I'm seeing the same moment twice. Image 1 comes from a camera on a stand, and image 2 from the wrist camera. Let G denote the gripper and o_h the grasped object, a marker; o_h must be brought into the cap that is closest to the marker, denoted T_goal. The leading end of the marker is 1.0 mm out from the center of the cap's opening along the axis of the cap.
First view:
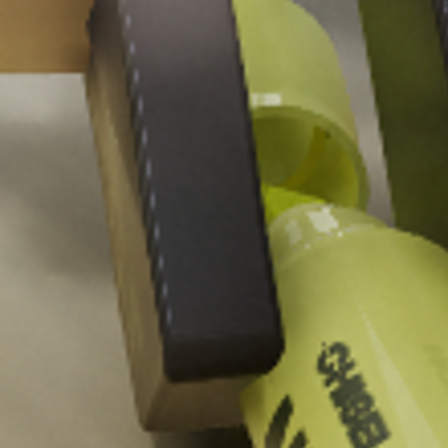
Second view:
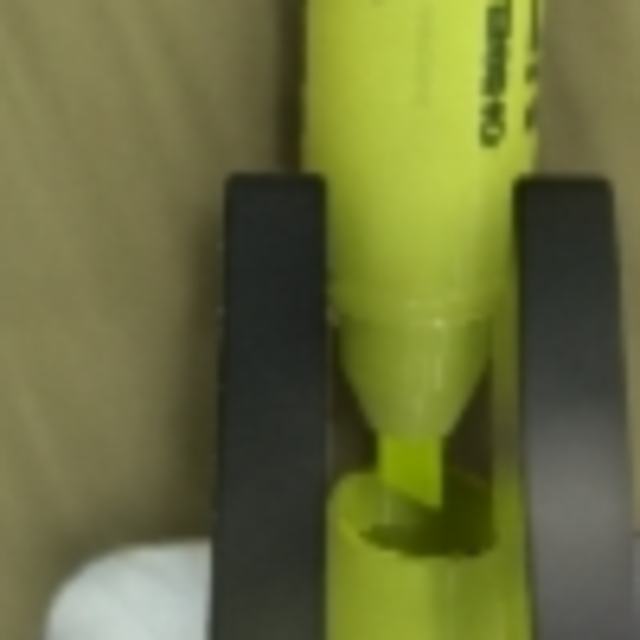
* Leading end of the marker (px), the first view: [272, 201]
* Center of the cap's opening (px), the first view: [272, 196]
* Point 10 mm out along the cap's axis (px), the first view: [292, 255]
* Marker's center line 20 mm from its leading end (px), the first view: [337, 331]
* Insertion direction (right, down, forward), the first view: [-0.11, -0.31, 0.94]
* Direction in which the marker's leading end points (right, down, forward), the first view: [-0.17, -0.32, 0.93]
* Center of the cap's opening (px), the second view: [419, 509]
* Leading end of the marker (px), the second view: [421, 500]
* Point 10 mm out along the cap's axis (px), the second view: [429, 405]
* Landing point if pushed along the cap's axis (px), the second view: [420, 510]
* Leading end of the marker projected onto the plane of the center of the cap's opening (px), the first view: [271, 196]

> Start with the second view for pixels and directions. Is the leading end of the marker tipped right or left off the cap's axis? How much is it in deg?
4° right

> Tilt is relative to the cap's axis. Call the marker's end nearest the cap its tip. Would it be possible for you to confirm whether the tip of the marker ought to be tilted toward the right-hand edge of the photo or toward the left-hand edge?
It ought to be tilted toward the left-hand edge.

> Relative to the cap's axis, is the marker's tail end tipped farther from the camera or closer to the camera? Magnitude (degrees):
0°
